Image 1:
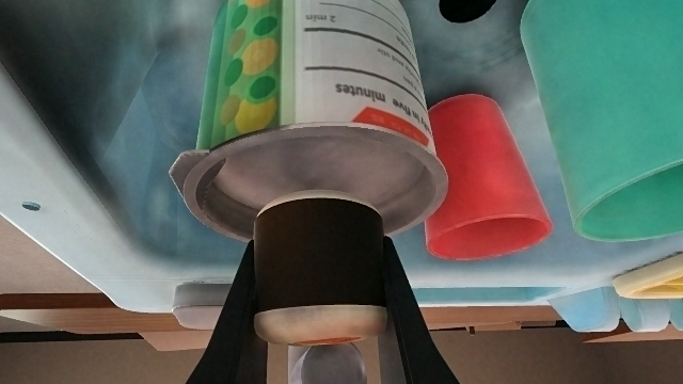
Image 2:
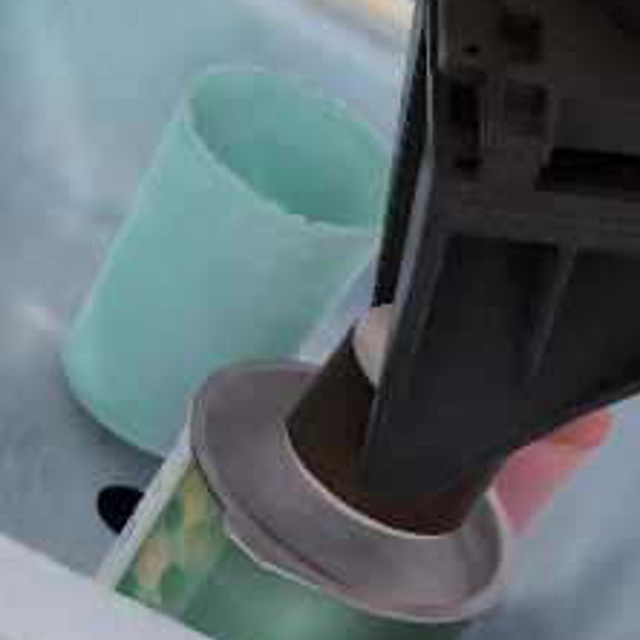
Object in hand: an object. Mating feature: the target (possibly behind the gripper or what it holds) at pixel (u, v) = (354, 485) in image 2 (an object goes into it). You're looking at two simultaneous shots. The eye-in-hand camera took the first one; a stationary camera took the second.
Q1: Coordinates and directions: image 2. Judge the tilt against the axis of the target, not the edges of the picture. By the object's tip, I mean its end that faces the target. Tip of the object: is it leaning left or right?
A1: Left.
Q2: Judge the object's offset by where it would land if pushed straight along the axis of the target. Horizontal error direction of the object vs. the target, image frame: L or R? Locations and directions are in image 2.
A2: R
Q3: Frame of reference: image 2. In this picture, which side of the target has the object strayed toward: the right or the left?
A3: It has strayed toward the right.
